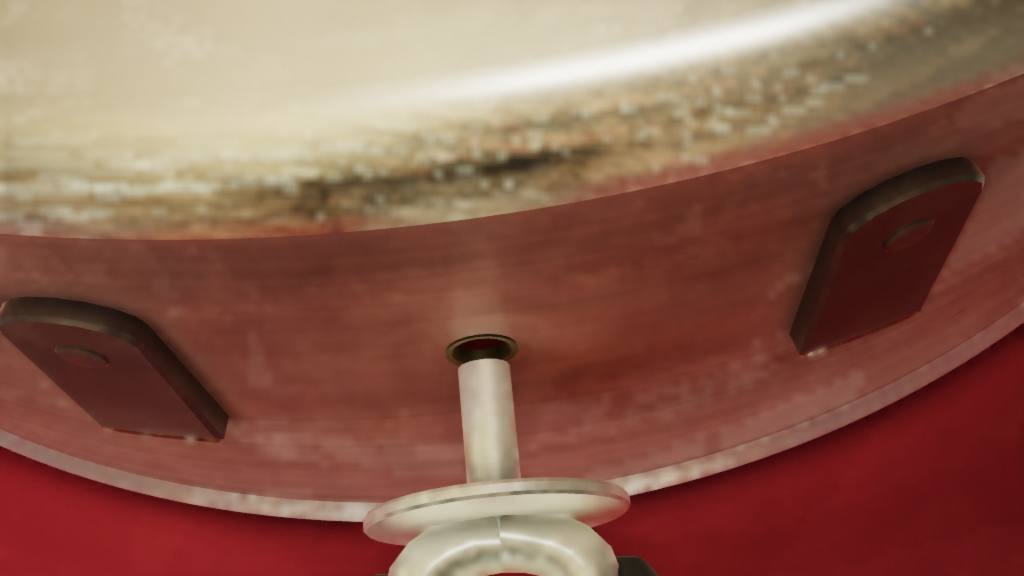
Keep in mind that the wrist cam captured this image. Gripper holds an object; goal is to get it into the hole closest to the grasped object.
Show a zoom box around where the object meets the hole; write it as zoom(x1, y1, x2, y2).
zoom(310, 206, 680, 576)
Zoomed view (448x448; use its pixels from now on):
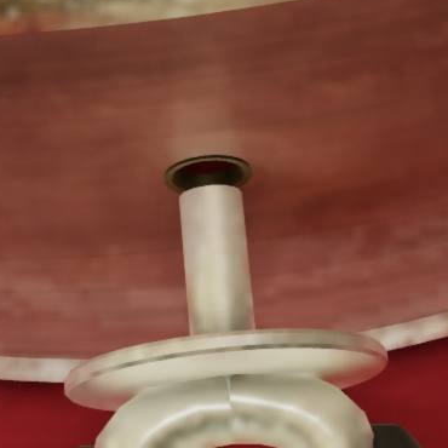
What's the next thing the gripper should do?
Swing the object's back end 5° to the near side, pivoting on its leading end. Then slide it straight in.
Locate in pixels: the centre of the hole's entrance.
(208, 177)
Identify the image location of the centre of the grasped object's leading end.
(210, 195)
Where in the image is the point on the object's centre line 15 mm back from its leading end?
(225, 363)
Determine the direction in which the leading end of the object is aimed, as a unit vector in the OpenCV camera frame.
[-0.10, -0.92, 0.38]
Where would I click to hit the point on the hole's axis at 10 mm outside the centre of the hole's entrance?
(217, 283)
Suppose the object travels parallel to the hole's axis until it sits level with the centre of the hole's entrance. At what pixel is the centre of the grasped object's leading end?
(208, 178)
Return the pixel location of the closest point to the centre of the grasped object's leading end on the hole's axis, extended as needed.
(209, 194)
